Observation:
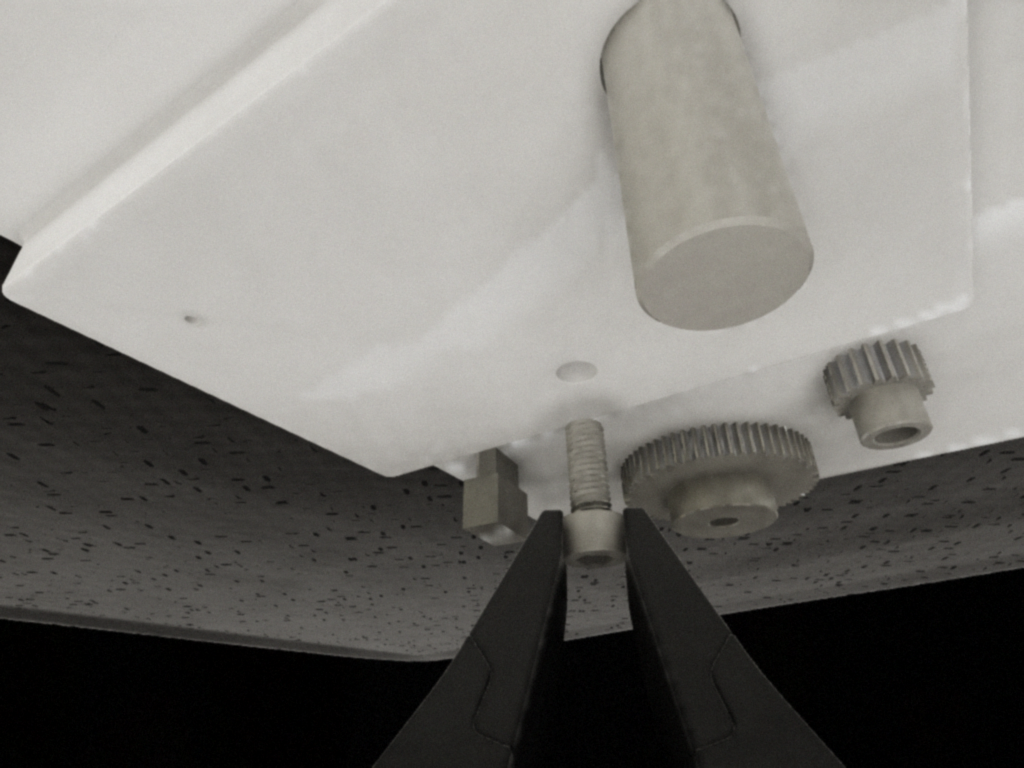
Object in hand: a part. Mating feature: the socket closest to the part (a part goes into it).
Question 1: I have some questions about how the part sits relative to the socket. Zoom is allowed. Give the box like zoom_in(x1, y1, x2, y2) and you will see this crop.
zoom_in(470, 280, 780, 590)
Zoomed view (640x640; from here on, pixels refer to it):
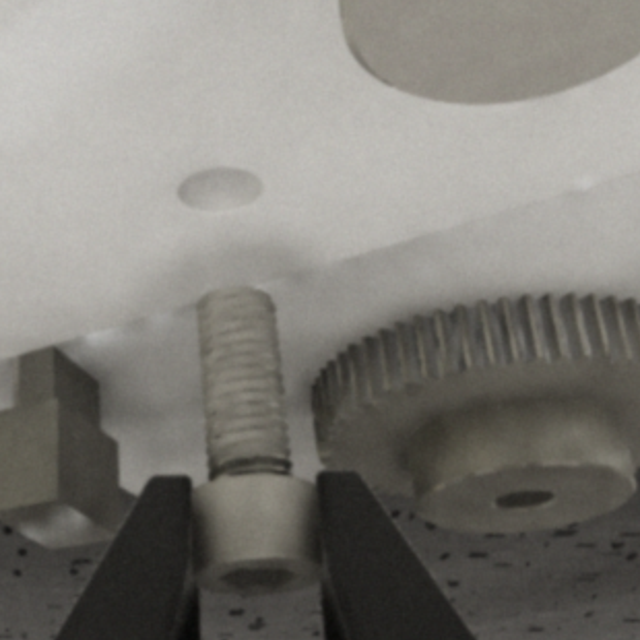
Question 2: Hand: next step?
Move the part 0.6 mm to the left and 2.0 mm nearer to the camera. Then guide it straight in.
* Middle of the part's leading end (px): (235, 304)
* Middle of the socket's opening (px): (220, 192)
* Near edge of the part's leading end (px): (234, 285)
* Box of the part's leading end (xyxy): [196, 286, 275, 321]
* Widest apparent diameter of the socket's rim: 84 px
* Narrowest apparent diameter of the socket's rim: 44 px
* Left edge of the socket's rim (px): (178, 195)
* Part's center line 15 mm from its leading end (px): (247, 441)
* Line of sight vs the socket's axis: 58°
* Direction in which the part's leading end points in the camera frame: [-0.02, -0.86, 0.51]
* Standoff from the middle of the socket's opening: 12.6 mm
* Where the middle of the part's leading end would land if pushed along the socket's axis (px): (227, 201)
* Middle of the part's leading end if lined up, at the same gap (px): (228, 296)
